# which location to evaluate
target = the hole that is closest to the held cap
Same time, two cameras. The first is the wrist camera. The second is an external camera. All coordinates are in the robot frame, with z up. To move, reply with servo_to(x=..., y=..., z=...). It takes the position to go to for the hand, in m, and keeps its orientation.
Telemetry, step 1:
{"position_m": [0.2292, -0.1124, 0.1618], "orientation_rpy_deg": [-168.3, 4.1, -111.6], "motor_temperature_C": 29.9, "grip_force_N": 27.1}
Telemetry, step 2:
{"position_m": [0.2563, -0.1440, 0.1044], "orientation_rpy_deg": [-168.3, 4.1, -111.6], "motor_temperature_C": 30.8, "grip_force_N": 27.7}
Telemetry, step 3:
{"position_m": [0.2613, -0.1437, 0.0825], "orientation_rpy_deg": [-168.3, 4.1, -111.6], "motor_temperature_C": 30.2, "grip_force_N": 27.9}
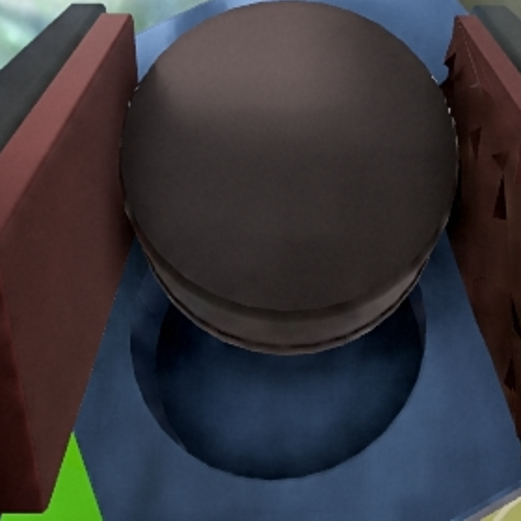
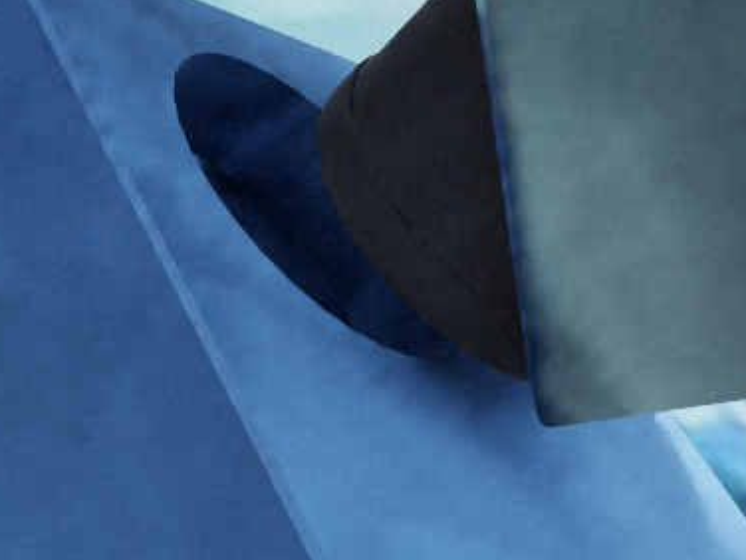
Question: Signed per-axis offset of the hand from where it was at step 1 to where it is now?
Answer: [0.0321, -0.0313, -0.0793]
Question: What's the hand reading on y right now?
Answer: -0.1437
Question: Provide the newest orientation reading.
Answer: [-168.3, 4.1, -111.6]
